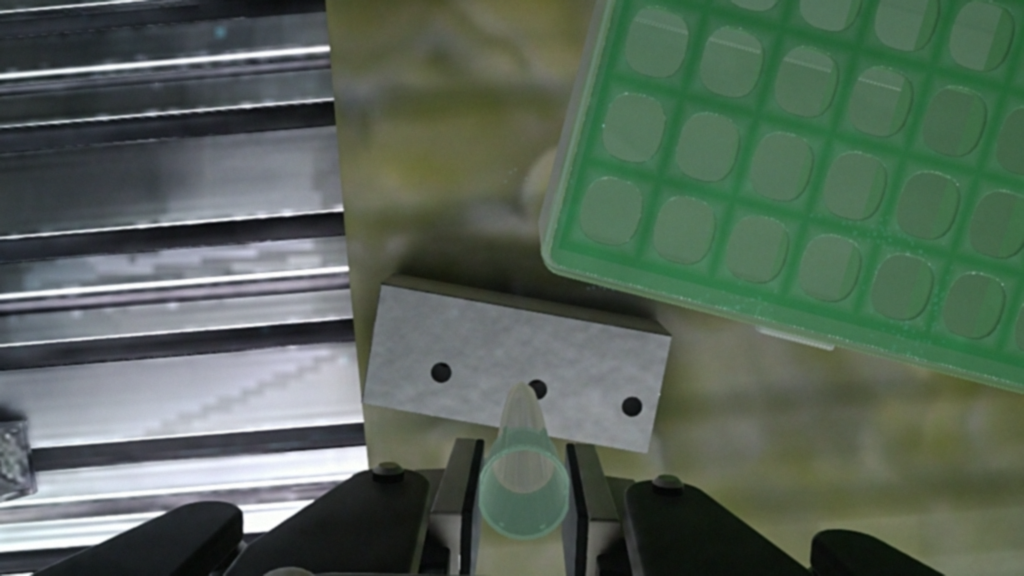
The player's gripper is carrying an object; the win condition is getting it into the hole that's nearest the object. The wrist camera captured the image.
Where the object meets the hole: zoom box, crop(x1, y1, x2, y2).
crop(480, 330, 580, 430)
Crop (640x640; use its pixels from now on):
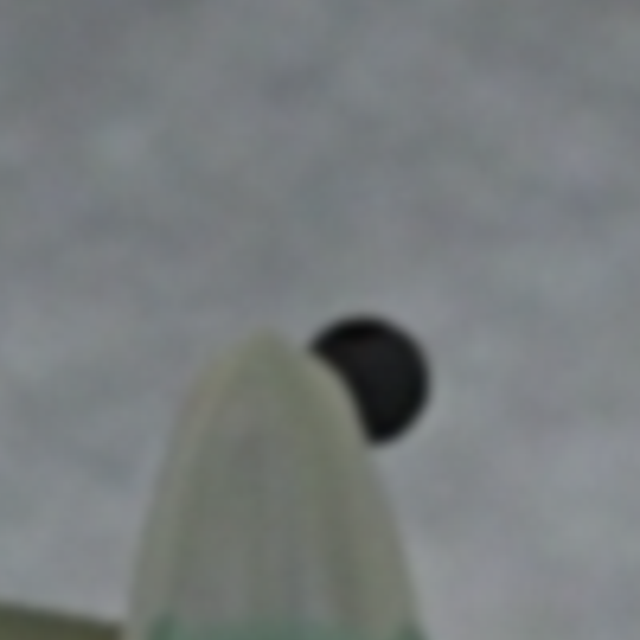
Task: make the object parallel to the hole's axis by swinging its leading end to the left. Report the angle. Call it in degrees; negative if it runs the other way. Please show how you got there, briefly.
Leading end at (265, 345)
50 mm back along its center line: (268, 479)
If it were straight, that would be at (275, 619)
The difference has a component of 7.7 px to the left
At about 23.33 px/mm, that's 7.7 / 23.33 = 0.3 mm
Its tail end leans asin(0.3 / 50) = 0° that way
Answer: 0
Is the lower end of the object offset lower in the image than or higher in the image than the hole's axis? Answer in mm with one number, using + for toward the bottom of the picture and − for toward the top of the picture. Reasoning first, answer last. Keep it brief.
Leading end at (265, 345), hole at (363, 382)
Gap along the axis ≈ 7.9 mm
Pushed straight in, it lands at (264, 310)
Its miss has a component of 72.0 px toward the top of the picture
Scale that way ≈ 18.38 px/mm
Offset = 72.0 / 18.38 = 3.9 mm
Answer: -3.9
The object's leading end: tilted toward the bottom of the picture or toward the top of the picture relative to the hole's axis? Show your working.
Leading end at (265, 345)
50 mm back along its center line: (268, 479)
If it were straight, that would be at (275, 619)
The difference has a component of 137.8 px toward the top of the picture
At about 22.72 px/mm, that's 137.8 / 22.72 = 6.1 mm
Its tail end leans asin(6.1 / 50) = 7° that way, so its leading end points toward the bottom of the picture
Answer: down
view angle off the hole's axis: 14°
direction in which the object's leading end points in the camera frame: [0.01, 0.00, 1.00]
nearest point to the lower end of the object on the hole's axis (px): (367, 419)
